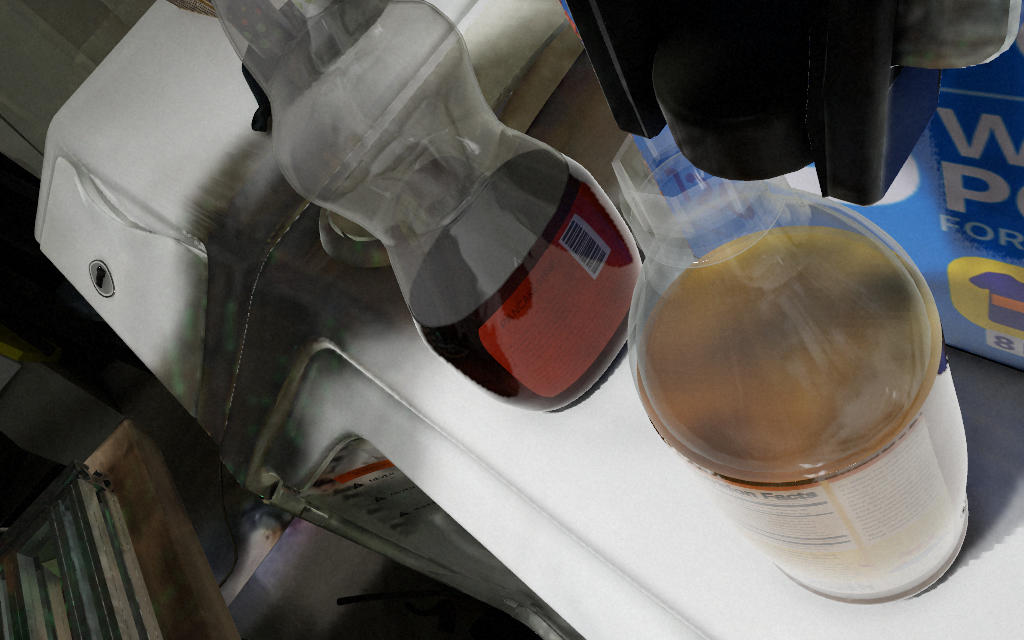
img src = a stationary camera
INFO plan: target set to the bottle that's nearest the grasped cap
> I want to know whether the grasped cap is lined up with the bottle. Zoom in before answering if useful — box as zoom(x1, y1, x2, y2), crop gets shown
zoom(410, 0, 990, 580)
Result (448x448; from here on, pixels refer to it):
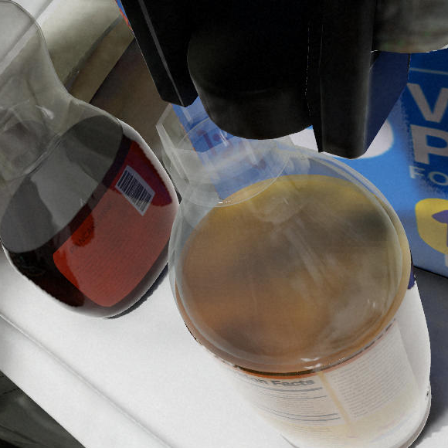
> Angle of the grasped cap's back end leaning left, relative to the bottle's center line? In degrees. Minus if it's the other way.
-1
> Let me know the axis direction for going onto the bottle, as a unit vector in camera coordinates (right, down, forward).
[0.48, 0.51, 0.71]
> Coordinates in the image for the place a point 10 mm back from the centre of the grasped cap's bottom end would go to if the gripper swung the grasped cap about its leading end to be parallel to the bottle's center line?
(262, 39)
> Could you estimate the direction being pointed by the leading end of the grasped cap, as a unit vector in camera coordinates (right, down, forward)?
[0.46, 0.40, 0.79]
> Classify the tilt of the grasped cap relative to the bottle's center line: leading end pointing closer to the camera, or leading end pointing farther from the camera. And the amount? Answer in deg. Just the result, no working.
Farther, 7 degrees
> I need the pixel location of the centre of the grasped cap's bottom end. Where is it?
(275, 77)
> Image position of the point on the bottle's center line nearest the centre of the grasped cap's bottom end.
(201, 101)
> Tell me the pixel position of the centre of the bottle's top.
(207, 113)
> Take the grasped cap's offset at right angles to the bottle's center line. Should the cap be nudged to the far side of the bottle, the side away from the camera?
Yes
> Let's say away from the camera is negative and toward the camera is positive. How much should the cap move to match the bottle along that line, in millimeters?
-3 mm
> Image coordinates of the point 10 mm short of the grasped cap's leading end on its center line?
(264, 43)
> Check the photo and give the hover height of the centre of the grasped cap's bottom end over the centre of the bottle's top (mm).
4 mm
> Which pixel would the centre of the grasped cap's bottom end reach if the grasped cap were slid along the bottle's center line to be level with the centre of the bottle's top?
(279, 90)
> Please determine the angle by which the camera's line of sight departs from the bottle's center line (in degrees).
48 degrees
